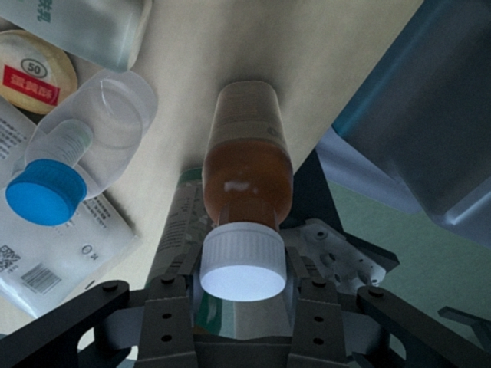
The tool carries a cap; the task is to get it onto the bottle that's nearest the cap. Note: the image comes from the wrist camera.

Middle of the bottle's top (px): (247, 242)
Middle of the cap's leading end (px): (243, 243)
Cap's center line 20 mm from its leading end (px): (243, 283)
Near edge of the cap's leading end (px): (243, 220)
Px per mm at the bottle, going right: 2.0
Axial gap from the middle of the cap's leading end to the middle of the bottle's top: 5.7 mm
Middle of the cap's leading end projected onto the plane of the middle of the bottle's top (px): (243, 235)
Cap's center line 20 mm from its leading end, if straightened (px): (243, 279)
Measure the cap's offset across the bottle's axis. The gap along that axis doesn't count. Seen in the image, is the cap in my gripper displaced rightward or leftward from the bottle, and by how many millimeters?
Leftward, 2.0 mm
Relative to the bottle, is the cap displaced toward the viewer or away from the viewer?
Toward the viewer
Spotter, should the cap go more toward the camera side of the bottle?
No
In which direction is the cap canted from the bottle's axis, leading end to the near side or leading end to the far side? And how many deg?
Near side, 10.0°
